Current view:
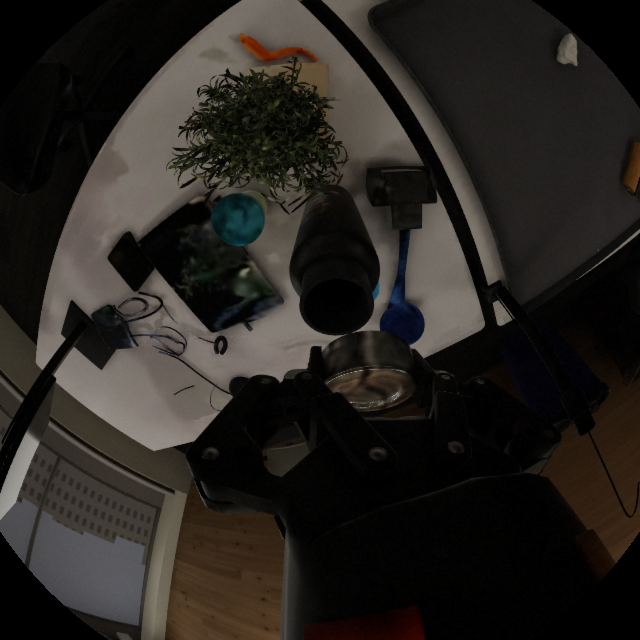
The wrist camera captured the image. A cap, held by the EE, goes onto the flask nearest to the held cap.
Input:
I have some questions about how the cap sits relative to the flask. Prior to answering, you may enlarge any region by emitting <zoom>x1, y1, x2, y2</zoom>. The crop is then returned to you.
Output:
<zoom>200, 230, 430, 460</zoom>
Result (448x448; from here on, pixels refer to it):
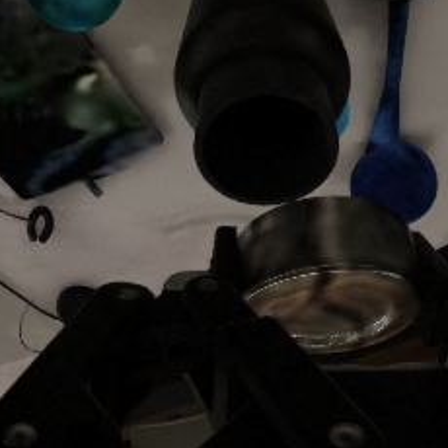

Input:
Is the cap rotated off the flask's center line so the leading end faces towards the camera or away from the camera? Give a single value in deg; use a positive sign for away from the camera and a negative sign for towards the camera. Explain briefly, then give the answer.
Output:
If it were straight, the cap would be seen about 48° from end-on
It's seen about 57° from end-on
Its rear end leans 57 - 48 = 9° away from the camera, so its leading end points towards the camera
Answer: -9

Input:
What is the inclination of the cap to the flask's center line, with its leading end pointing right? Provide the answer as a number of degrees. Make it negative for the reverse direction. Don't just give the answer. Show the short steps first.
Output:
Leading end at (323, 251)
20 mm back along its center line: (328, 308)
If it were straight, that would be at (330, 302)
The difference has a component of 2.5 px left
At about 3.46 px/mm, that's 2.5 / 3.46 = 0.7 mm
Its rear end leans asin(0.7 / 20) = 2° that way, so its leading end points right
Answer: +2

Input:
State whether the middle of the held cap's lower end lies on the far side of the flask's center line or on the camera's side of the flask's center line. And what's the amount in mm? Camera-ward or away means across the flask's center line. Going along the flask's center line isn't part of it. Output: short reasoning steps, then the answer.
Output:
Leading end at (323, 251), flask at (266, 151)
Gap along the axis ≈ 27.6 mm
Pushed straight on, it lands at (314, 193)
Its miss has a component of 47.3 px away from the camera
Scale that way ≈ 2.3 px/mm
Offset = 47.3 / 2.3 = 20.6 mm
Answer: 20.6 mm to the far side

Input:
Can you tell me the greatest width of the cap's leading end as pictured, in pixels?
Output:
179

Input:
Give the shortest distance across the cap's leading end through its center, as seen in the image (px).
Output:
99

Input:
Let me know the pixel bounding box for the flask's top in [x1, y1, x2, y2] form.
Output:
[192, 88, 339, 206]

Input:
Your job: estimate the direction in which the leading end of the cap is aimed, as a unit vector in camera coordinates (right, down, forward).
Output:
[0.02, -0.74, 0.67]
